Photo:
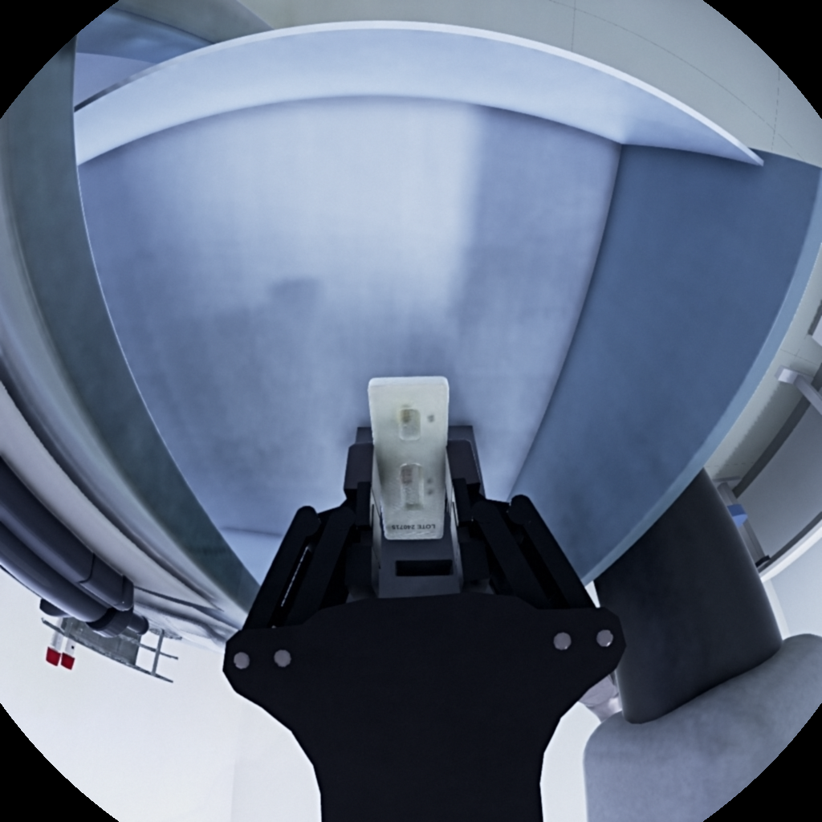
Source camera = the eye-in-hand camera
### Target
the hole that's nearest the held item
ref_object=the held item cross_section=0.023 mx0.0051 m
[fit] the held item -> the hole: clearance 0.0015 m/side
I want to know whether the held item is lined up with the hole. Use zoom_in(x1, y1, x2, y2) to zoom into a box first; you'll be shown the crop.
zoom_in(210, 330, 530, 650)
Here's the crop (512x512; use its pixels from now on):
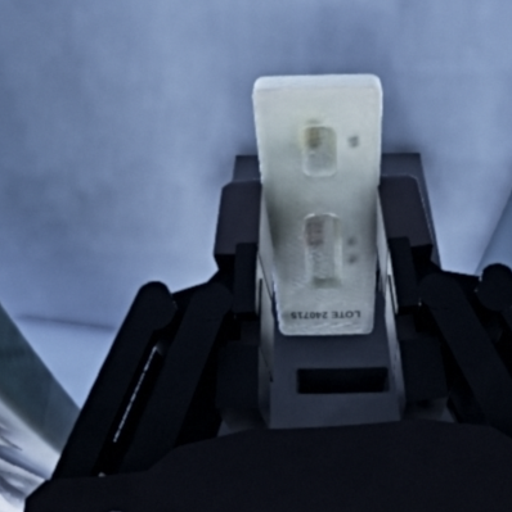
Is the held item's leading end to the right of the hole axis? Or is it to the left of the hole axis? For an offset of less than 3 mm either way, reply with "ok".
left
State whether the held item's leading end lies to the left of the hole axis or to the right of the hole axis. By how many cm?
left, 0.46 cm
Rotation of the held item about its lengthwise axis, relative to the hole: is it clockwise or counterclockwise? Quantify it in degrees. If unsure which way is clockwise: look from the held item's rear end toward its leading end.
0°
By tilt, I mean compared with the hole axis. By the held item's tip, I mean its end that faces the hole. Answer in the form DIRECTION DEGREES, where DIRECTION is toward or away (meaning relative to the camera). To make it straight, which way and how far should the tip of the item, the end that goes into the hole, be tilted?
away 10
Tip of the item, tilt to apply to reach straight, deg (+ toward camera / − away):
-10°
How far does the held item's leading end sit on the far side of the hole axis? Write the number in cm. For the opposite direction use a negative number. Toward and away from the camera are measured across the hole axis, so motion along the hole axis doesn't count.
0.51
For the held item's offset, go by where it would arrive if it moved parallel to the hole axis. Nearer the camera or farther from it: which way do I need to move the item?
Nearer the camera.
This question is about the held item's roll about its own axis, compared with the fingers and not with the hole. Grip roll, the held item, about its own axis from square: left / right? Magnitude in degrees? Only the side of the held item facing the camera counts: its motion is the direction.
left, 2°
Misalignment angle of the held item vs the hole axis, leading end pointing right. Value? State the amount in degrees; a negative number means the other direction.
1
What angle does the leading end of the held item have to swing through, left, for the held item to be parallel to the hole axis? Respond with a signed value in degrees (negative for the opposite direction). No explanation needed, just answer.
1
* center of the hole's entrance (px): (342, 380)
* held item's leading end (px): (326, 327)
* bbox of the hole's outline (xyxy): [295, 366, 390, 394]
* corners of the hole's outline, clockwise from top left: (296, 368), (388, 366), (390, 391), (295, 394)
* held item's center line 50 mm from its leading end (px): (320, 164)
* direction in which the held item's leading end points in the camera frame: [0.03, 0.86, 0.51]
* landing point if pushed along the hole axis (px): (326, 364)
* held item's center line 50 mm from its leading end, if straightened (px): (325, 196)
